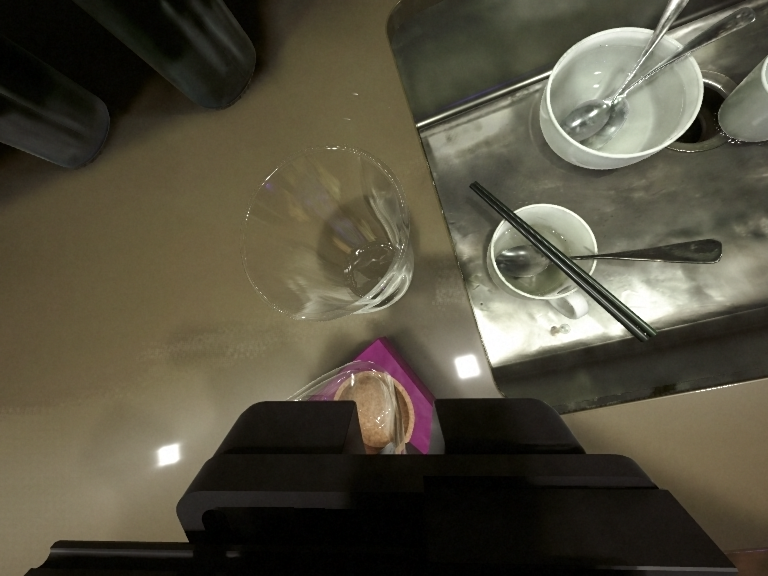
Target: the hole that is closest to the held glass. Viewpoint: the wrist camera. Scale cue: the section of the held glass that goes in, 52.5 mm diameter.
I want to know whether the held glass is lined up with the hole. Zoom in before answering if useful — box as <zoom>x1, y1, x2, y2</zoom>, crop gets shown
<zoom>260, 300, 500, 540</zoom>
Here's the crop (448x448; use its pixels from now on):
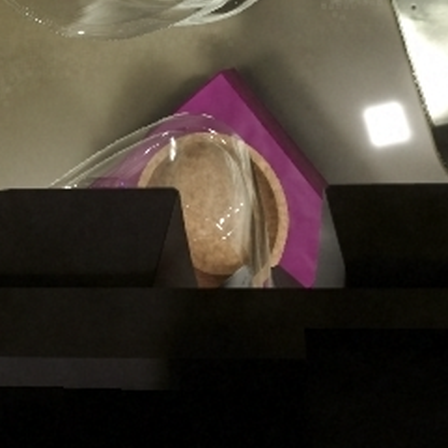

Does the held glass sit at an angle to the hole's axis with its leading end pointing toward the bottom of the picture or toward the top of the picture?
up

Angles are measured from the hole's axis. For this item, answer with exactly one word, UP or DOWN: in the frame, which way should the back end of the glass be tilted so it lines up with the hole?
UP

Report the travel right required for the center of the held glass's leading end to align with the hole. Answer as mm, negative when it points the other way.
3.8

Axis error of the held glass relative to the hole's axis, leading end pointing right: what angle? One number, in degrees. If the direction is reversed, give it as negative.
-3

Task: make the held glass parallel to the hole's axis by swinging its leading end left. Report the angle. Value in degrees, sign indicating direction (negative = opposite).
-3

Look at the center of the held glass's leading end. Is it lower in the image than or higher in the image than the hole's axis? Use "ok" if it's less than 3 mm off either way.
higher

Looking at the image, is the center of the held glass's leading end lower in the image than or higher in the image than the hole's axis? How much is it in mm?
higher, 19.5 mm
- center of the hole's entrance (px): [208, 214]
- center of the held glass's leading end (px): [195, 165]
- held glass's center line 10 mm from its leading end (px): [188, 179]
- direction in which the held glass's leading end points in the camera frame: [0.17, -0.17, 0.97]
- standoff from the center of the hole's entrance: 5.8 mm
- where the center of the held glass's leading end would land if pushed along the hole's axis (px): [199, 162]
